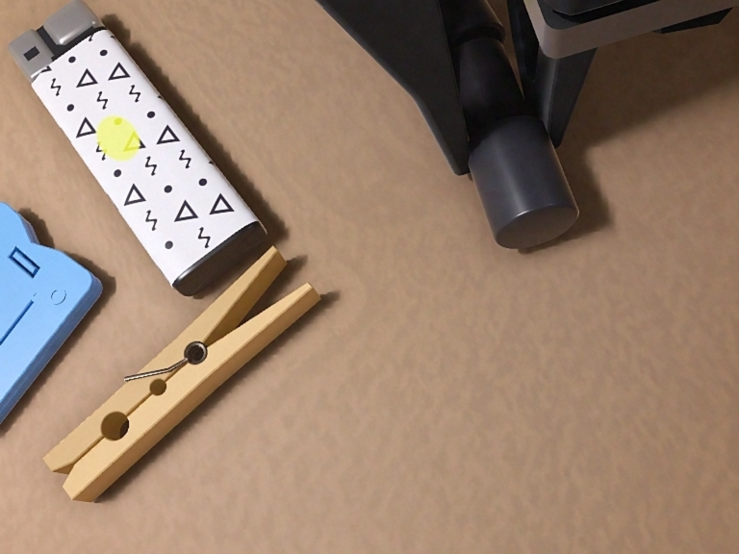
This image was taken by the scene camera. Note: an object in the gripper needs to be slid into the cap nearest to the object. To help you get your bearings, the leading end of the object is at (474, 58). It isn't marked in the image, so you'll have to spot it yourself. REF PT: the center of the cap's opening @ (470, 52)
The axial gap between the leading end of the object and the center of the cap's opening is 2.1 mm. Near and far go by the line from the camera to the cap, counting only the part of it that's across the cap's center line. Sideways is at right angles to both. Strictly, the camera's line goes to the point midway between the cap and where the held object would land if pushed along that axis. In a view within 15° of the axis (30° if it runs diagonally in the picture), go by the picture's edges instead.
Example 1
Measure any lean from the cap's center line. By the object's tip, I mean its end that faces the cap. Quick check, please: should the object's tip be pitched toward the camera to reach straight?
Yes
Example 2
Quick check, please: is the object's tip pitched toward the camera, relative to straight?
No
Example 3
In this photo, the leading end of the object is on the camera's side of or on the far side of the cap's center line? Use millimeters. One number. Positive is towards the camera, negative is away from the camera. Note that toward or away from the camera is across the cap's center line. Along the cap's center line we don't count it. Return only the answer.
0.4
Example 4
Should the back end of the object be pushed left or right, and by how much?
Right, 9°
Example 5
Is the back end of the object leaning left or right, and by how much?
Left, 9°
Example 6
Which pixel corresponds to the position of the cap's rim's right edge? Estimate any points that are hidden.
(501, 32)
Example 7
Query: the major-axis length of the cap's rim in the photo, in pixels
71
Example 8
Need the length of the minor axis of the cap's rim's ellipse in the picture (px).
37
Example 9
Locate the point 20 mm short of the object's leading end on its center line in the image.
(501, 132)
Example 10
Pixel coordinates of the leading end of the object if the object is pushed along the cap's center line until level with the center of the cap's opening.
(470, 51)
